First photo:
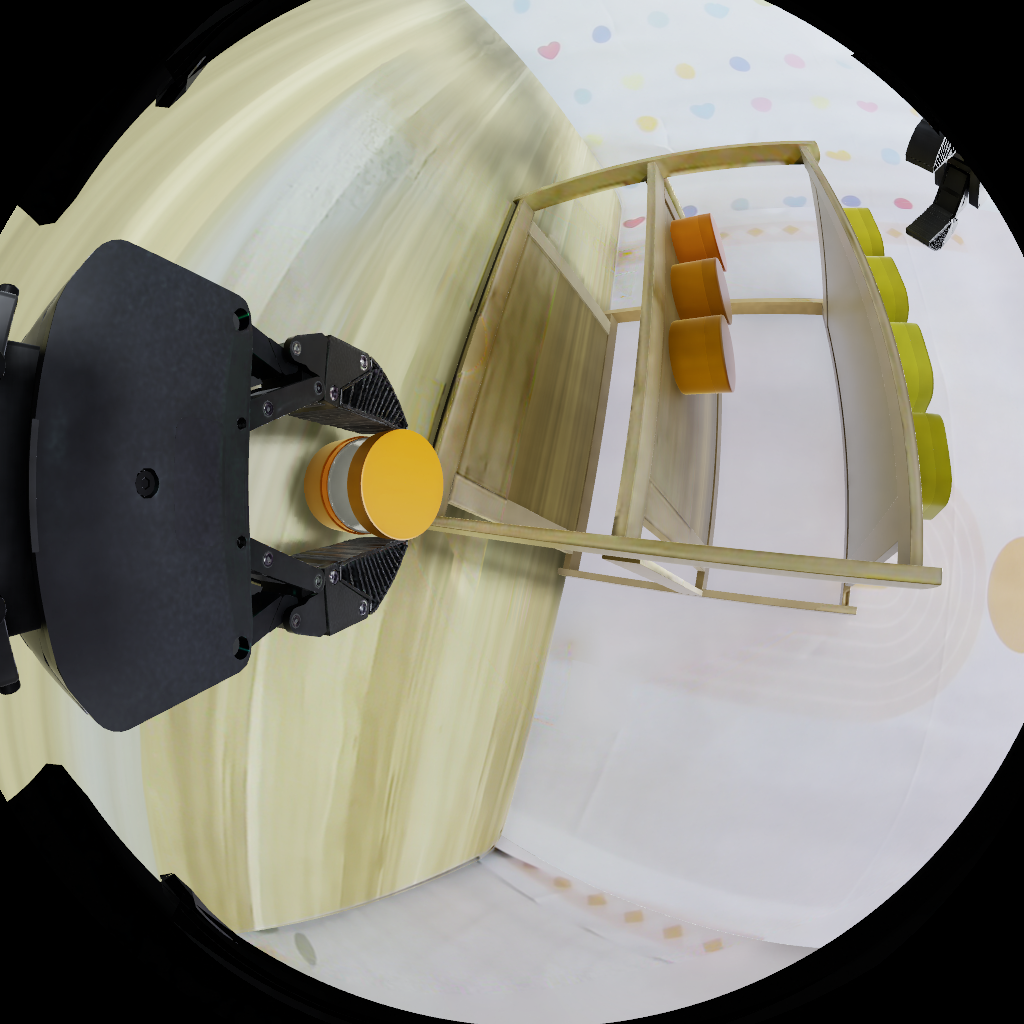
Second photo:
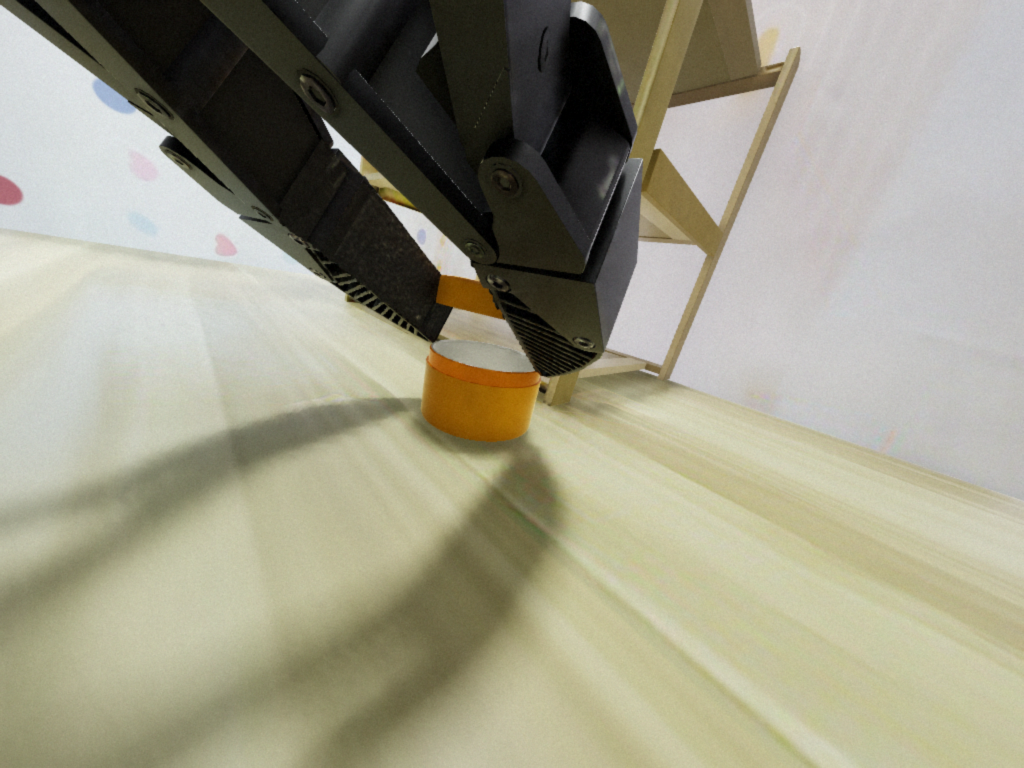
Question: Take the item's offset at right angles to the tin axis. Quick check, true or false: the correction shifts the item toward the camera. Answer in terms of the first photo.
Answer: True
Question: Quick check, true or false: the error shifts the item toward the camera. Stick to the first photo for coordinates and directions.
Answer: False
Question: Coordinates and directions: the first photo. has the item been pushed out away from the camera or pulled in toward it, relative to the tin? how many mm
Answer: pushed out away from the camera, 2.1 mm
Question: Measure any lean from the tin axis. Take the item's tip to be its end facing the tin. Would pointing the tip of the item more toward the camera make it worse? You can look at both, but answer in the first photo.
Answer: Yes
